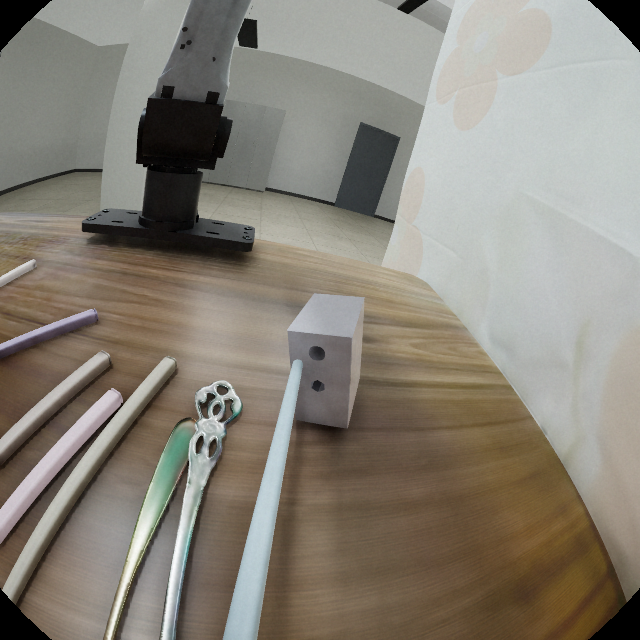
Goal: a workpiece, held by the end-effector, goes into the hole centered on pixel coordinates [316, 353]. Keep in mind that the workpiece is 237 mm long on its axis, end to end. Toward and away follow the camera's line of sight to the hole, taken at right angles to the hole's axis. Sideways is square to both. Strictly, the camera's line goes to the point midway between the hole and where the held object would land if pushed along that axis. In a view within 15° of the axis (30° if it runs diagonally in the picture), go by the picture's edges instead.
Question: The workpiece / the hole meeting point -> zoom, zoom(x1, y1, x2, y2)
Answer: zoom(250, 310, 350, 410)
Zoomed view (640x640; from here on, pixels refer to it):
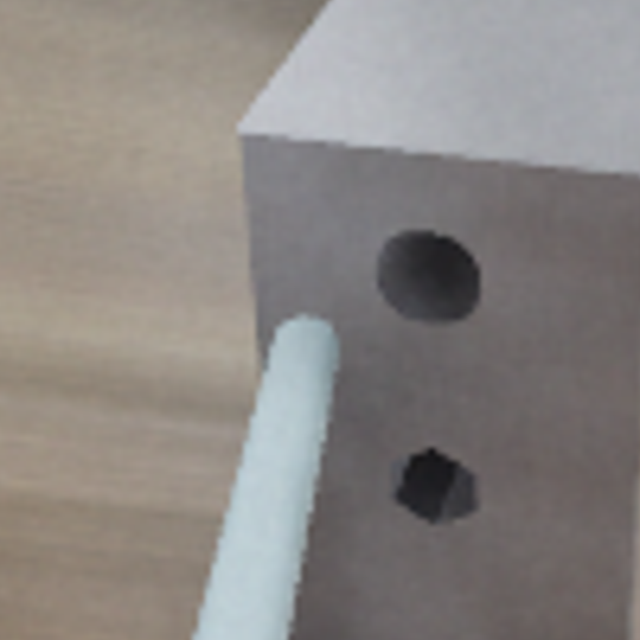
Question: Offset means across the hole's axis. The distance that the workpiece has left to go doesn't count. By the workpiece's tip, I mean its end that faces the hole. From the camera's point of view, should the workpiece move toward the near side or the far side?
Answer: Toward the near side.
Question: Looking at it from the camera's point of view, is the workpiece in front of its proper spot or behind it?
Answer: behind
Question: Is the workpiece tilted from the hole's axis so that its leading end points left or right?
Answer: left
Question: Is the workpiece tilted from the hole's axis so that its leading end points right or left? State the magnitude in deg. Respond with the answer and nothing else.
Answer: 9 degrees left
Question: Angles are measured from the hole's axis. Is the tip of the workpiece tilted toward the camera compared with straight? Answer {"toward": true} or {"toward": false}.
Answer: {"toward": false}
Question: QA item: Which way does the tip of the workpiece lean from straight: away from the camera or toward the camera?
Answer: The tip leans 6° away from the camera.
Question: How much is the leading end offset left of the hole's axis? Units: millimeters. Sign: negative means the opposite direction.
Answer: +5
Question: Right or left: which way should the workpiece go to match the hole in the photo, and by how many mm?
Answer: Right, 5 mm
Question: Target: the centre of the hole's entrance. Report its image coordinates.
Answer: [427, 278]
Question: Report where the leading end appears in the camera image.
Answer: [308, 337]
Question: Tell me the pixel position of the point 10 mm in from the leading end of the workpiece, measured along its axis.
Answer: [288, 428]
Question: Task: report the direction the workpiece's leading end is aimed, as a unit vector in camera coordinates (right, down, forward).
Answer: [0.06, -0.42, 0.91]
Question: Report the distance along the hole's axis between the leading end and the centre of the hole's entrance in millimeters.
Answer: 5 mm
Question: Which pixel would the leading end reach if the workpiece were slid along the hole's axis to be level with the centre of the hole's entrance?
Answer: [330, 298]
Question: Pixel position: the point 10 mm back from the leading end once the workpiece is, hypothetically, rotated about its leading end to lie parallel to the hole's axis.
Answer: [257, 429]
